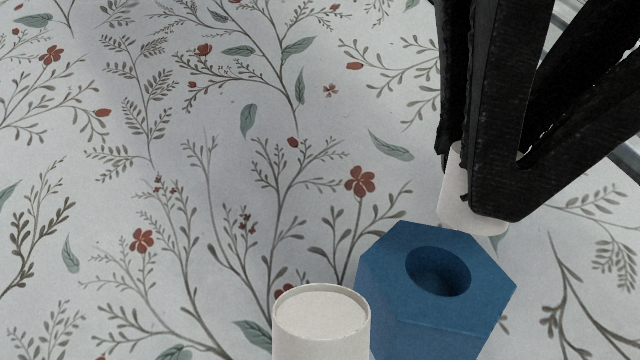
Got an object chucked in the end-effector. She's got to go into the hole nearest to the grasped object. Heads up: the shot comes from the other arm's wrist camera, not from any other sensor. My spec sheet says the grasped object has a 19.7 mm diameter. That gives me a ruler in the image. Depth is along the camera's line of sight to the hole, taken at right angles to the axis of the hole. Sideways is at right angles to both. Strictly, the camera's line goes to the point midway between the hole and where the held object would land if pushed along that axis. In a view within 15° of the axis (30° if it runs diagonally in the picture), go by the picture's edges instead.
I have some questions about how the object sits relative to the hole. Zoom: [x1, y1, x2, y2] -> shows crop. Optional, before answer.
[400, 160, 570, 330]
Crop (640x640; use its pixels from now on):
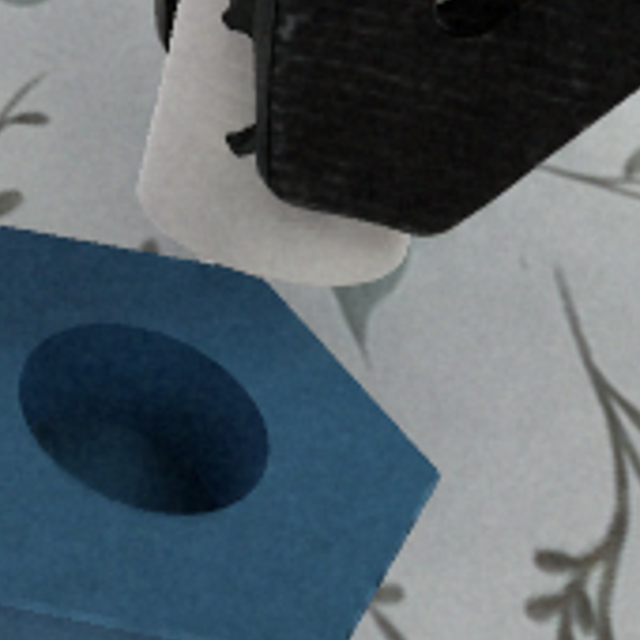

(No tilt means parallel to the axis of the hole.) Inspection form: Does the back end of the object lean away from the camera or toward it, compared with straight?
The back end leans 9° away from the camera.

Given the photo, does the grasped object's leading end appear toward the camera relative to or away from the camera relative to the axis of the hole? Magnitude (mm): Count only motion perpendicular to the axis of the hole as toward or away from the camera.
away, 4.9 mm

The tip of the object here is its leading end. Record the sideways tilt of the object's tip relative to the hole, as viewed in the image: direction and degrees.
Right, 6°
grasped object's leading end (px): (267, 216)
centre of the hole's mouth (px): (142, 413)
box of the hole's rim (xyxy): [18, 323, 268, 514]
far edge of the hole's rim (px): (173, 337)
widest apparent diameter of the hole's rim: 263 px
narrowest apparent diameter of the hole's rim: 172 px
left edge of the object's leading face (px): (139, 180)
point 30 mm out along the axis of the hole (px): (252, 128)
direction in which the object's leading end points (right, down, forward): [-0.07, 0.90, 0.43]
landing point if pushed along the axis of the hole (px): (195, 392)
